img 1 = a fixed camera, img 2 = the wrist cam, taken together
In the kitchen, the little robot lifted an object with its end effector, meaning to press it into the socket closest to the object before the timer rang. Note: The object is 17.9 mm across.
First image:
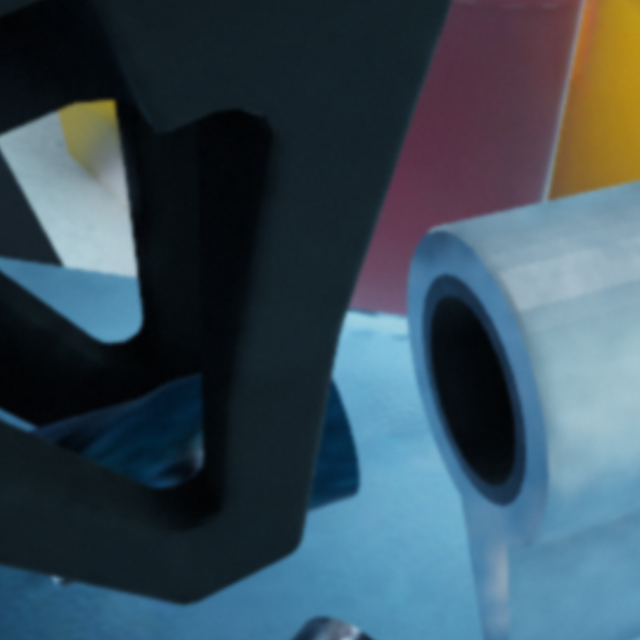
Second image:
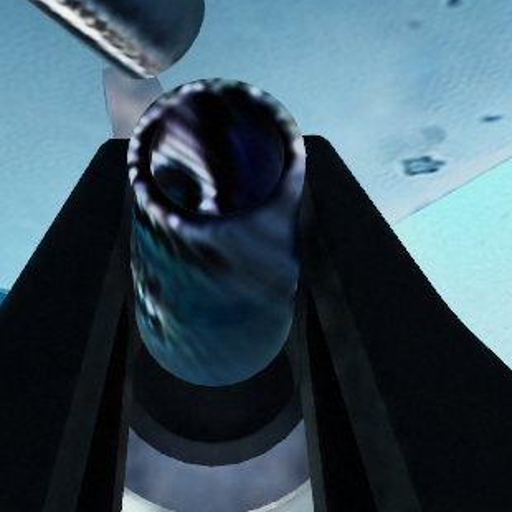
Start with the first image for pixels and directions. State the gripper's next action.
It's lined up and straight, so slide it straight in.
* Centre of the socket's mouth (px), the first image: (470, 392)
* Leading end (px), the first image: (330, 419)
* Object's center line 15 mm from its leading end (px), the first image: (200, 460)
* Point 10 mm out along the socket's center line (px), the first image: (392, 414)
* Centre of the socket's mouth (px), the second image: (213, 341)
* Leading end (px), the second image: (214, 304)
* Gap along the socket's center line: 17.7 mm
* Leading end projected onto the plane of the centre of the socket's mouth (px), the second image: (212, 360)
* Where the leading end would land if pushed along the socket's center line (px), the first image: (472, 379)
